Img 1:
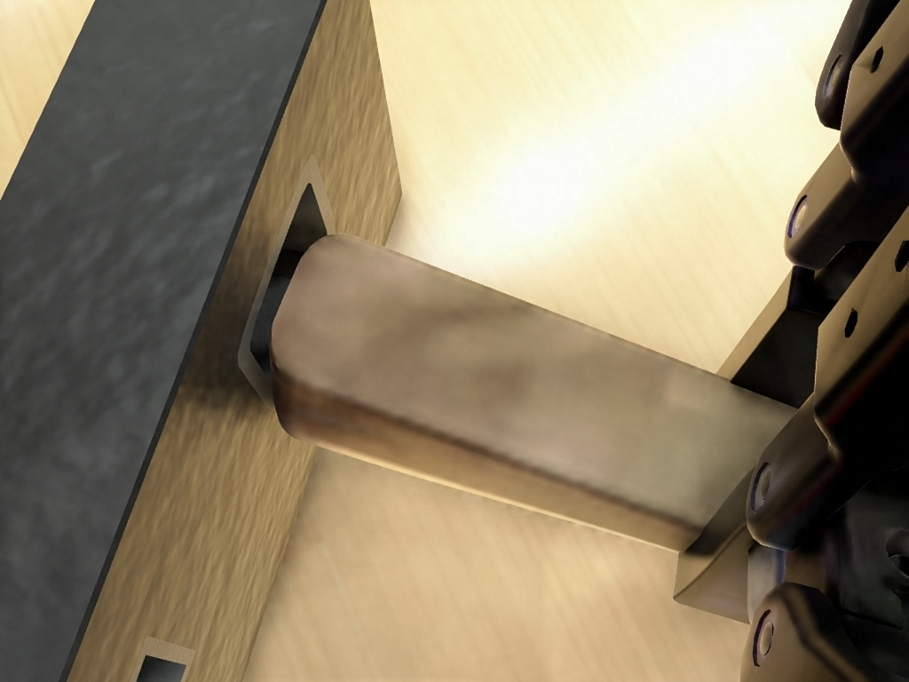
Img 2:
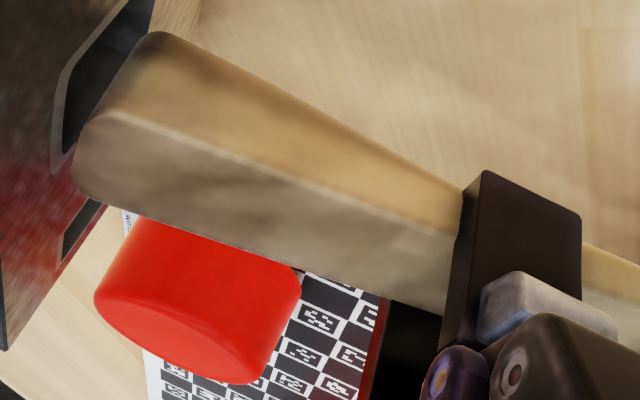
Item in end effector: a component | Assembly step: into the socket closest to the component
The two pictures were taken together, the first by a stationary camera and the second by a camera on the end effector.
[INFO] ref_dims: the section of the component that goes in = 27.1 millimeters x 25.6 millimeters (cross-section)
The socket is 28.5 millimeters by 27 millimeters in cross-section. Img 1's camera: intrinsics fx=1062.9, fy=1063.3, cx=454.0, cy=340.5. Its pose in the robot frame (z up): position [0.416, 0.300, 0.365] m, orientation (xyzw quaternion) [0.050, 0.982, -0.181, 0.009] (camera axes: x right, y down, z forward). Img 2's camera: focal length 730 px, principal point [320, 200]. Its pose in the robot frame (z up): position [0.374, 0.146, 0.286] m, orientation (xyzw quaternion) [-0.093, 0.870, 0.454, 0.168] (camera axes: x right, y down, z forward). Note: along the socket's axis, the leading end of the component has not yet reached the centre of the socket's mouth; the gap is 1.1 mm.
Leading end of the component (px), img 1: [285, 333]
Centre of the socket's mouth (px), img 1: [296, 296]
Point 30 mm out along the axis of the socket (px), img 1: [486, 343]
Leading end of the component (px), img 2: [104, 98]
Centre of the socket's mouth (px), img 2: [110, 63]
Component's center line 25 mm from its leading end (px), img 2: [233, 164]
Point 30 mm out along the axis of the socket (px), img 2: [265, 152]
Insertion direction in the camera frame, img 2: [-0.86, -0.50, -0.10]
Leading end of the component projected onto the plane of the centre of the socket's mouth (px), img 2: [99, 95]
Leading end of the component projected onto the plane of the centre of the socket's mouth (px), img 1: [278, 331]
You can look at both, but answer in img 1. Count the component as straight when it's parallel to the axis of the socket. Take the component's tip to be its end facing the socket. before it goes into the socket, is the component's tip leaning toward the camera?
yes
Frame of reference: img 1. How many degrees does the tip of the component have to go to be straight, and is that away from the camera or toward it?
3°, away from the camera
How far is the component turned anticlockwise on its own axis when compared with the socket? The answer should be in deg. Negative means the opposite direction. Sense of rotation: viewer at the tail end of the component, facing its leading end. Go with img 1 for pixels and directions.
-10
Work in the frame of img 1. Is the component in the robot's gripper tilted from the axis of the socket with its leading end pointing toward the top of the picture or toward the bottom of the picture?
Up
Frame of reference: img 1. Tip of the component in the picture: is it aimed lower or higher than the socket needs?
higher
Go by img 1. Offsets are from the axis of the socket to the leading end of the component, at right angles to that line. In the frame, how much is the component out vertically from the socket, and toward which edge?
5.7 mm, toward the bottom edge
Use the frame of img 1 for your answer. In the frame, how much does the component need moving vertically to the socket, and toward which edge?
5.7 mm, toward the top edge
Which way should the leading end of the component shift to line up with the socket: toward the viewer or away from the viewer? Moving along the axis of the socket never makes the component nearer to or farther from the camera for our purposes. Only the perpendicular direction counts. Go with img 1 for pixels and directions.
Away
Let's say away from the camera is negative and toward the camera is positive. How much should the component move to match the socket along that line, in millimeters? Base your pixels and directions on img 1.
-4.6 mm
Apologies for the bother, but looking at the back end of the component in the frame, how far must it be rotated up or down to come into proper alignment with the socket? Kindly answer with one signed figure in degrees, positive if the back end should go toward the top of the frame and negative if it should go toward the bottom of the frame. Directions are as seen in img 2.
-3°
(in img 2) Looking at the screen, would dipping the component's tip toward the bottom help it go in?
No
